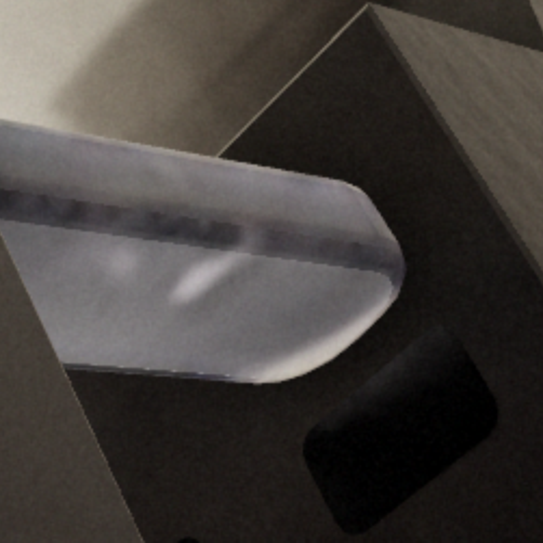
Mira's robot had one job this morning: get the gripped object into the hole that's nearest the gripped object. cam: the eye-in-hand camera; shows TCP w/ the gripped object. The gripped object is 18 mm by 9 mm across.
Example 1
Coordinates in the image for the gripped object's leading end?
x=350, y=289
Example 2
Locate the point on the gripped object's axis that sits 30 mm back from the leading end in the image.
x=91, y=256
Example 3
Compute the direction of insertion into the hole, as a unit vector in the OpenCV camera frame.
[0.78, 0.16, 0.61]
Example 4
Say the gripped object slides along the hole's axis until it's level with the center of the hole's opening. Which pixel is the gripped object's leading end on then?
x=395, y=295
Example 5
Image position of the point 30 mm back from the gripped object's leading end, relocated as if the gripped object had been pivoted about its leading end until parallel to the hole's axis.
x=95, y=255
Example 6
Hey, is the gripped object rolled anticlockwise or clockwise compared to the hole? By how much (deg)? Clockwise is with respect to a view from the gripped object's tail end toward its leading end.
Anticlockwise, 2.1°
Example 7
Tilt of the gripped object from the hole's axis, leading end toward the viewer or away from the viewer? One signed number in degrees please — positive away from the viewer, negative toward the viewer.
-0.8
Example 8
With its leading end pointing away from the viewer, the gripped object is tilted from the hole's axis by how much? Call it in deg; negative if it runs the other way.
-0.8
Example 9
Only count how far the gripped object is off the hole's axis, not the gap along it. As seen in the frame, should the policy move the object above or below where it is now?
Below
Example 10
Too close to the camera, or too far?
Too far.
